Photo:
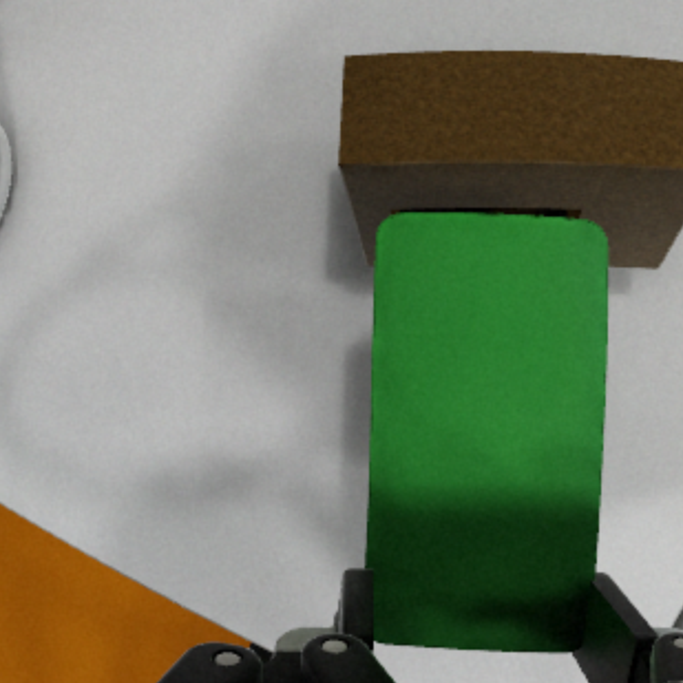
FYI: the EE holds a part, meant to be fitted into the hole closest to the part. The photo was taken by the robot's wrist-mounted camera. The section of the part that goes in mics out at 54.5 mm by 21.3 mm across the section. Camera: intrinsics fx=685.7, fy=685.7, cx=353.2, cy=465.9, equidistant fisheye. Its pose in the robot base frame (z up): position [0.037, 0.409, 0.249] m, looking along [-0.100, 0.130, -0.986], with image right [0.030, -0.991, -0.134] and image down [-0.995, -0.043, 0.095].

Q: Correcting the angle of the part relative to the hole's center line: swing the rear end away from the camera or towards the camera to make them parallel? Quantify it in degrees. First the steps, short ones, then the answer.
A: If it were straight, the part would be seen about 59° from end-on
It's seen about 75° from end-on
Its rear end leans 75 - 59 = 16° away from the camera, so its leading end points towards the camera
Answer: towards, 16°
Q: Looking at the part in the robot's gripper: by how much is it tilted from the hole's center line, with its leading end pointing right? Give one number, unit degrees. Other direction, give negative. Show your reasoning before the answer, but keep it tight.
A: Leading end at [491, 224]
50 mm back along its center line: [487, 427]
If it were straight, that would be at [499, 420]
The difference has a component of 12.0 px left
At about 4.28 px/mm, that's 12.0 / 4.28 = 2.8 mm
Its rear end leans asin(2.8 / 50) = 3° that way, so its leading end points right
Answer: +3
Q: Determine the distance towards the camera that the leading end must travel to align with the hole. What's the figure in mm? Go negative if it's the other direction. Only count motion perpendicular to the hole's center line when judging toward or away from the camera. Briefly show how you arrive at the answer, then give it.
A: Leading end at [491, 224], hole at [485, 227]
Gap along the axis ≈ 19.4 mm
Pushed straight in, it lands at [487, 161]
Its miss has a component of 65.3 px towards the camera
Scale that way ≈ 1.91 px/mm
Offset = 65.3 / 1.91 = 34.2 mm
Answer: -34.2
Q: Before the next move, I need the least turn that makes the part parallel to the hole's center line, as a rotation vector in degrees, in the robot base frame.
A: [0, 16, 2]
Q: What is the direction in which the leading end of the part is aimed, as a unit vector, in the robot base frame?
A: [1.00, 0.00, 0.00]
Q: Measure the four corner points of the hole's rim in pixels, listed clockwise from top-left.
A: [390, 209], [581, 209], [570, 246], [396, 246]
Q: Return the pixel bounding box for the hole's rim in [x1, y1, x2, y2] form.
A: [390, 209, 581, 246]
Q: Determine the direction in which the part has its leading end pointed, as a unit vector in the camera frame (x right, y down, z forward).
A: [0.03, -0.99, -0.10]
